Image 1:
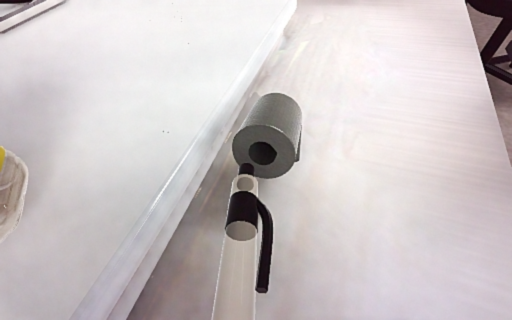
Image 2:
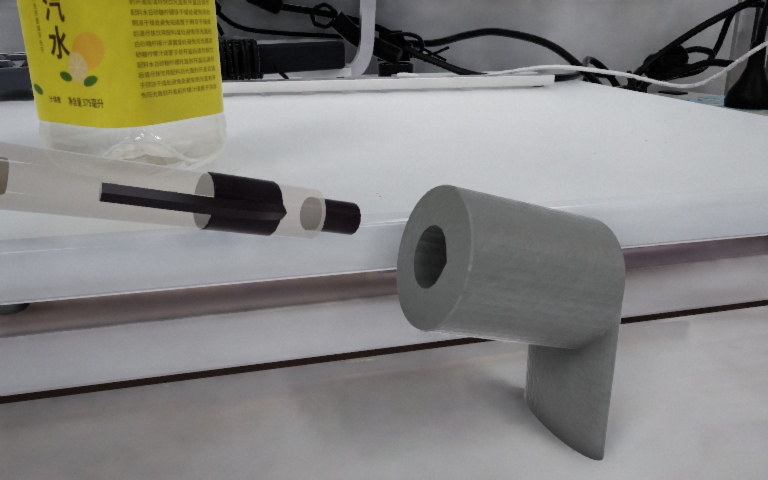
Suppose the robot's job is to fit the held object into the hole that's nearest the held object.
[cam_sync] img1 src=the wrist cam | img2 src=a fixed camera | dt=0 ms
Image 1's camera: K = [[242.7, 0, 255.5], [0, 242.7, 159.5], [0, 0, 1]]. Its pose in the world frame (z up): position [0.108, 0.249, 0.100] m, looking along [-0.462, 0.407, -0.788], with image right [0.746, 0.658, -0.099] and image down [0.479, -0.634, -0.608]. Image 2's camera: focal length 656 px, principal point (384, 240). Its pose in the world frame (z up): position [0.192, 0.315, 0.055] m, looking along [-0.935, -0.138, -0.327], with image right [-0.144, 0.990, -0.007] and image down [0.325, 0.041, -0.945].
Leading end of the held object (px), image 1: (246, 168)
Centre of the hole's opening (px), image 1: (262, 153)
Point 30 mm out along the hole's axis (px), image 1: (248, 192)
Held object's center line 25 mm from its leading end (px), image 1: (242, 211)
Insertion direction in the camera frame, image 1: [0.23, -0.57, 0.79]
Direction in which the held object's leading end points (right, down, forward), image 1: [0.03, -0.59, 0.80]
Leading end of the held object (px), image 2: (352, 218)
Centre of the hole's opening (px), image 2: (430, 257)
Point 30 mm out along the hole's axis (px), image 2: (306, 235)
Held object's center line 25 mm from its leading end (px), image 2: (246, 205)
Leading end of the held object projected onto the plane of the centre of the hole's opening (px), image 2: (430, 233)
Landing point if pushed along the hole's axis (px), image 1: (256, 145)
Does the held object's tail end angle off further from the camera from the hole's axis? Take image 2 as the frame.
No
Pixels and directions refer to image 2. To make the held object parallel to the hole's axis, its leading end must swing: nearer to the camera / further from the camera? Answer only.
Nearer
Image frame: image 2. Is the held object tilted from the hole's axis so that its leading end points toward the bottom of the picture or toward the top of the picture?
Up
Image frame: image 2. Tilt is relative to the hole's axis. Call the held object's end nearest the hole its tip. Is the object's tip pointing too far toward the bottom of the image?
No
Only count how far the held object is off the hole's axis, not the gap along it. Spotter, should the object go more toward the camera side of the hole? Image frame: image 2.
Yes
